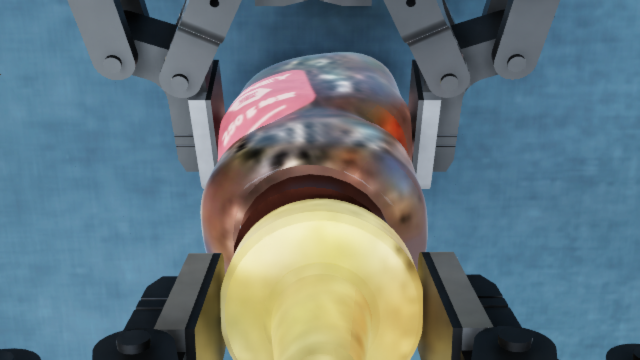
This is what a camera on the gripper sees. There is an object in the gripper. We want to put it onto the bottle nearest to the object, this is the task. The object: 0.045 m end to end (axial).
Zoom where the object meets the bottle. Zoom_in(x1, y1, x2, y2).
zoom_in(110, 10, 460, 360)
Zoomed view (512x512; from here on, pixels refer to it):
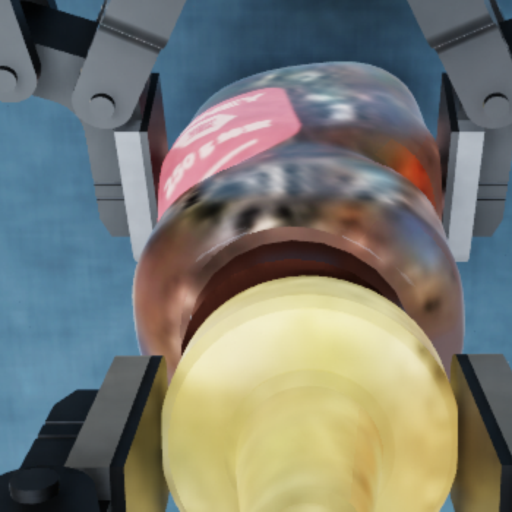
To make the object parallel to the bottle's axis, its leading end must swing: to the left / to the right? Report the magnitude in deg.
0 degrees
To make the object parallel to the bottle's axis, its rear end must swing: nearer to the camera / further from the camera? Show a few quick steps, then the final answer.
If it were straight, the object would be seen about 28° from end-on
It's seen about 17° from end-on
Its rear end leans 28 - 17 = 11° nearer to the camera, so its leading end points further from the camera
Final answer: Further
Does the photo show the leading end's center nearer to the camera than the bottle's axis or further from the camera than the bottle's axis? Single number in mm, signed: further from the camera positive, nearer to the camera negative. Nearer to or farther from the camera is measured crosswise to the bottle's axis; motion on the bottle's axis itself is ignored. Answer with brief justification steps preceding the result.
Leading end at (309, 412), bottle at (297, 370)
Gap along the axis ≈ 7.6 mm
Pushed straight on, it lands at (309, 389)
Its miss has a component of 18.3 px further from the camera
Scale that way ≈ 5.81 px/mm
Offset = 18.3 / 5.81 = 3.1 mm
Final answer: 3.1
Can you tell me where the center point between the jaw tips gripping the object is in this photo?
(309, 433)
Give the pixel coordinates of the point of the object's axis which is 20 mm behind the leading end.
(309, 457)
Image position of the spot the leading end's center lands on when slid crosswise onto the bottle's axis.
(296, 393)
